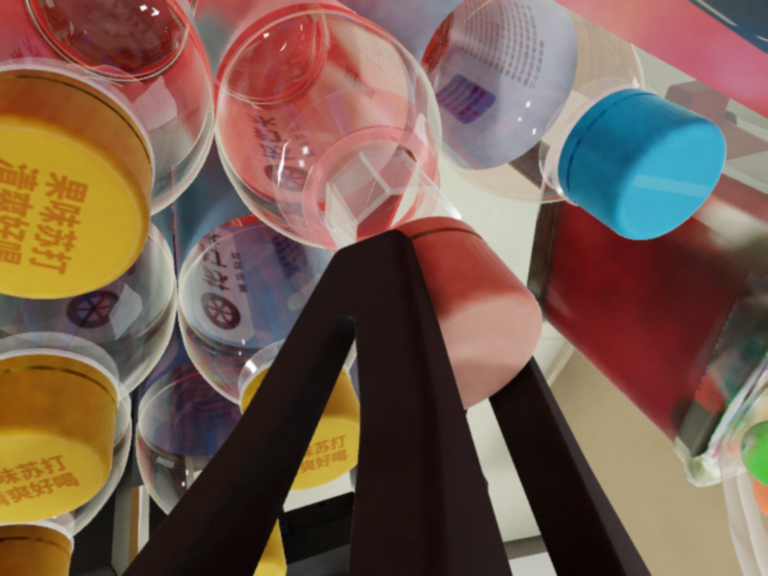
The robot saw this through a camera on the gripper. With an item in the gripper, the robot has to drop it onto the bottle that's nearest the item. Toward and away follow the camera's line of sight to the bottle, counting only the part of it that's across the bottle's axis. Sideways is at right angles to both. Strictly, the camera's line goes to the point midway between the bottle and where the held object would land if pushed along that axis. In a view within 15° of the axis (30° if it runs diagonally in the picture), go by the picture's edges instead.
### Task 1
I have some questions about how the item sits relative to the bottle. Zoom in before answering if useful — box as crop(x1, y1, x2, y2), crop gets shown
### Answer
crop(300, 130, 580, 410)
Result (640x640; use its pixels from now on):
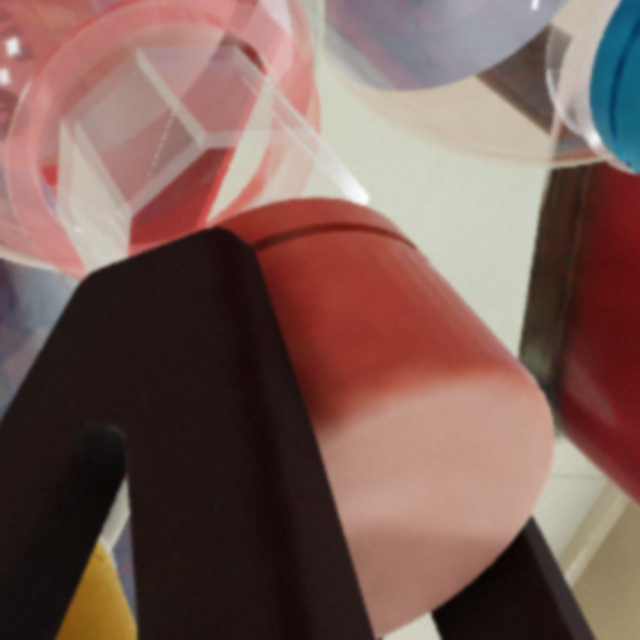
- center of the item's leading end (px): (263, 353)
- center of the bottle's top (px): (238, 253)
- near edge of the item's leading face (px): (186, 242)
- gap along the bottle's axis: 7.9 mm
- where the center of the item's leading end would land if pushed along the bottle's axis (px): (229, 300)
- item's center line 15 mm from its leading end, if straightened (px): (342, 473)

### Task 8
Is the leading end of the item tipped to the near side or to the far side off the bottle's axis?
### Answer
near side

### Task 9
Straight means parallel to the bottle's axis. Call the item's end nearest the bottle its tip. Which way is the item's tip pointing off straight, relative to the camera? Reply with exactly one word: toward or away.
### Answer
toward

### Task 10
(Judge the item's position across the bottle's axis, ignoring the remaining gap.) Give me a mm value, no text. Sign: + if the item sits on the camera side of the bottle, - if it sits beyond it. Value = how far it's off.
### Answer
-3.7

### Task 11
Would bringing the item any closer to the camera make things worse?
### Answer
No
